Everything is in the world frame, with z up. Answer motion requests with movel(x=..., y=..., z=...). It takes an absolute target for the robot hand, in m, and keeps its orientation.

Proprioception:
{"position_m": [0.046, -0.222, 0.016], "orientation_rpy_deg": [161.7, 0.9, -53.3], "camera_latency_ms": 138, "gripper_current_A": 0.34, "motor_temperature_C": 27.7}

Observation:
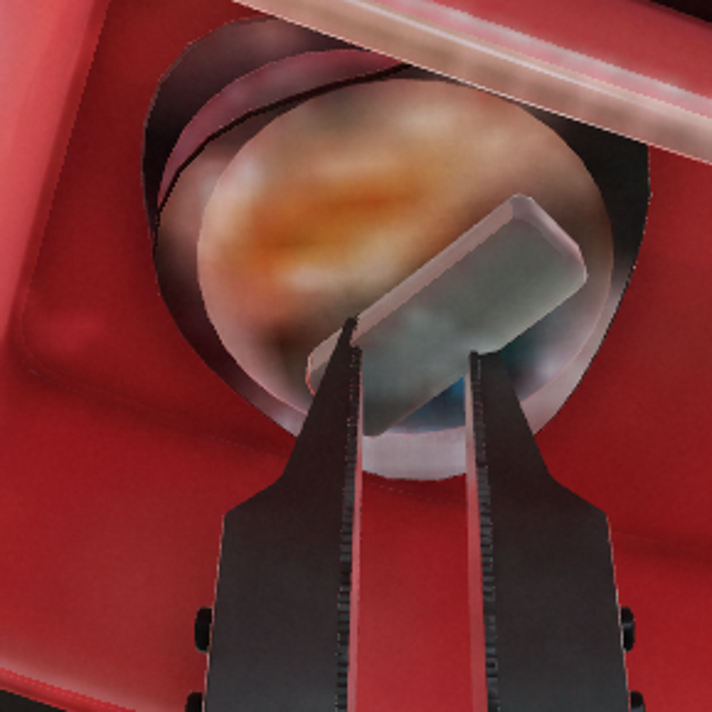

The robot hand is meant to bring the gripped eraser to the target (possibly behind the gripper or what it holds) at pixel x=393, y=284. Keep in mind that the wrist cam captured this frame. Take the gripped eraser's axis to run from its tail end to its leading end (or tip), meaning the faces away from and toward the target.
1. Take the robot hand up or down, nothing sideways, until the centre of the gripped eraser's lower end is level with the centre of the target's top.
movel(x=0.046, y=-0.222, z=0.011)

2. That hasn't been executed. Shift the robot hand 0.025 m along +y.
movel(x=0.046, y=-0.197, z=0.016)
